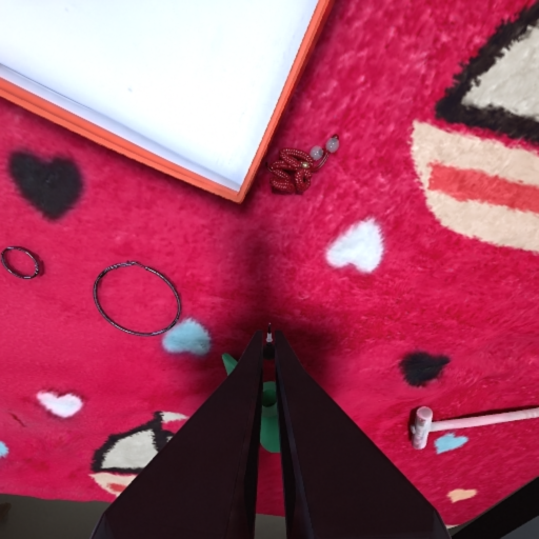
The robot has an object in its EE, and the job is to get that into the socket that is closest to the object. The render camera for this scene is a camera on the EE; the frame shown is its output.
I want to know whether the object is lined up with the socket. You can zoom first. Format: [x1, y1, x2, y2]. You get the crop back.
[210, 290, 360, 440]
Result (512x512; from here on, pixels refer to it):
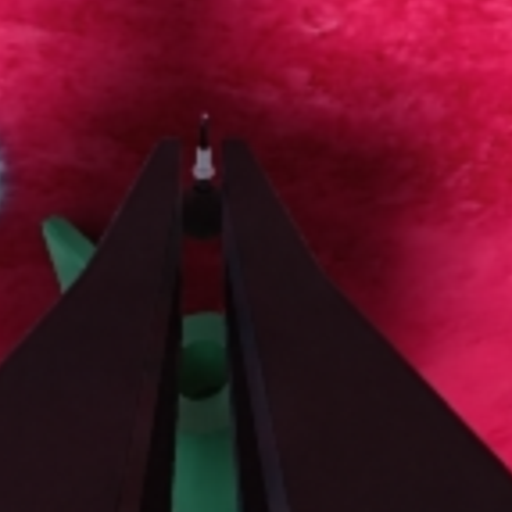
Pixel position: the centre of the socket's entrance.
[201, 369]
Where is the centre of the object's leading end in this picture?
[201, 236]
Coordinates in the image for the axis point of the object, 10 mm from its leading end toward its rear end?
[203, 168]
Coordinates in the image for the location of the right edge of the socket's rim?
[231, 360]
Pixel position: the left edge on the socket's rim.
[169, 377]
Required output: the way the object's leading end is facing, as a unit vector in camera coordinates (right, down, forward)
[-0.02, 0.99, 0.15]
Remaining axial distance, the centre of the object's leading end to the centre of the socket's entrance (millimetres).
26 mm
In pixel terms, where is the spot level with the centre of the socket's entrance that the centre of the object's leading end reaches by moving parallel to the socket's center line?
[227, 361]
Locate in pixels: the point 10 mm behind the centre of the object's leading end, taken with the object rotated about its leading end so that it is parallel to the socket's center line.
[190, 180]
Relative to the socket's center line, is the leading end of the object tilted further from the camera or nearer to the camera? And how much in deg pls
13 degrees nearer
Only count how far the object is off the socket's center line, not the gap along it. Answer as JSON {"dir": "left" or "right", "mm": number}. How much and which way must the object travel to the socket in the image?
{"dir": "left", "mm": 4}
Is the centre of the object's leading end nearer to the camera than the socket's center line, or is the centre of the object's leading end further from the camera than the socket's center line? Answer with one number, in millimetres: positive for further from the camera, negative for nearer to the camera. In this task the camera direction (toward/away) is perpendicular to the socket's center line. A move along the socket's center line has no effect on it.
0
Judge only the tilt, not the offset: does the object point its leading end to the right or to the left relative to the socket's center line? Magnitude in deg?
12 degrees left
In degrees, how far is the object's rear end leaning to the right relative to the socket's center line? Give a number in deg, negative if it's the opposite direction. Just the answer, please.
+12
